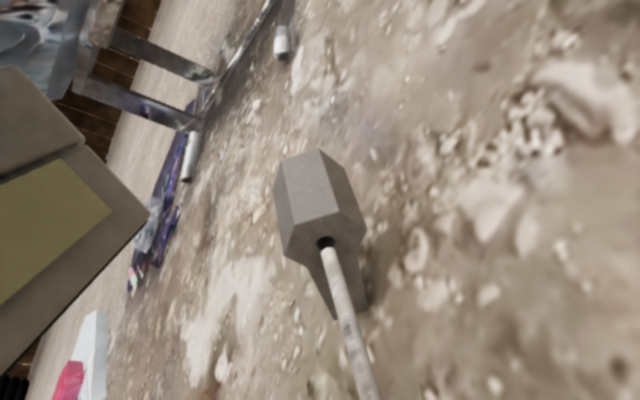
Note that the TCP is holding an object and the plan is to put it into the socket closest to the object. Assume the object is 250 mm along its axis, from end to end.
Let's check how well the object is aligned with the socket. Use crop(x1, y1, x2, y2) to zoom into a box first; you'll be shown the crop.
crop(280, 210, 380, 310)
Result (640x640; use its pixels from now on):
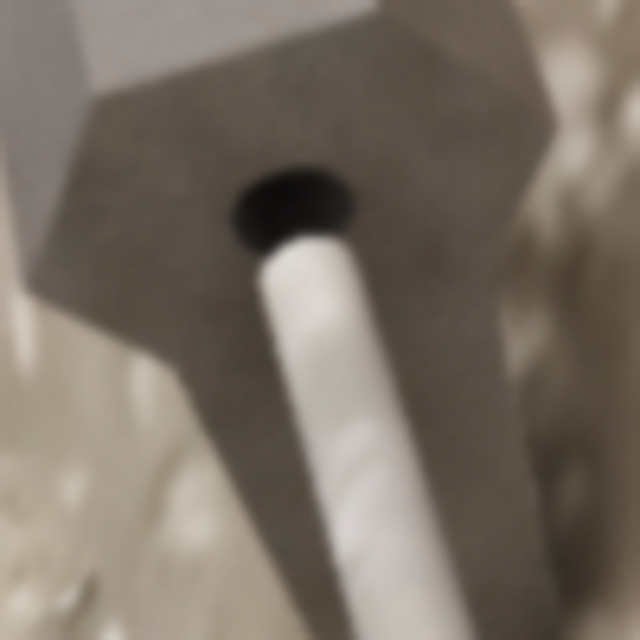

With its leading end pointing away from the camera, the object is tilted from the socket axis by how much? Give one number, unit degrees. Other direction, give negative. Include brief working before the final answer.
If it were straight, the object would be seen about 50° from end-on
It's seen about 44° from end-on
Its rear end leans 50 - 44 = 6° nearer to the camera, so its leading end points further from the camera
So: 6

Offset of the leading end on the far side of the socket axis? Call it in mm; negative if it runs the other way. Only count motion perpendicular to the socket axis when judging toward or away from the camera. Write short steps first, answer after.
Leading end at [309, 274], socket at [293, 213]
Gap along the axis ≈ 8.5 mm
Pushed straight in, it lands at [288, 200]
Its miss has a component of 13.3 px nearer to the camera
Scale that way ≈ 7.71 px/mm
Offset = 13.3 / 7.71 = 1.7 mm
So: -1.7
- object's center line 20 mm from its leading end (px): [360, 446]
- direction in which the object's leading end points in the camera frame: [-0.18, -0.57, 0.80]
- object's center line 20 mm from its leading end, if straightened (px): [361, 465]
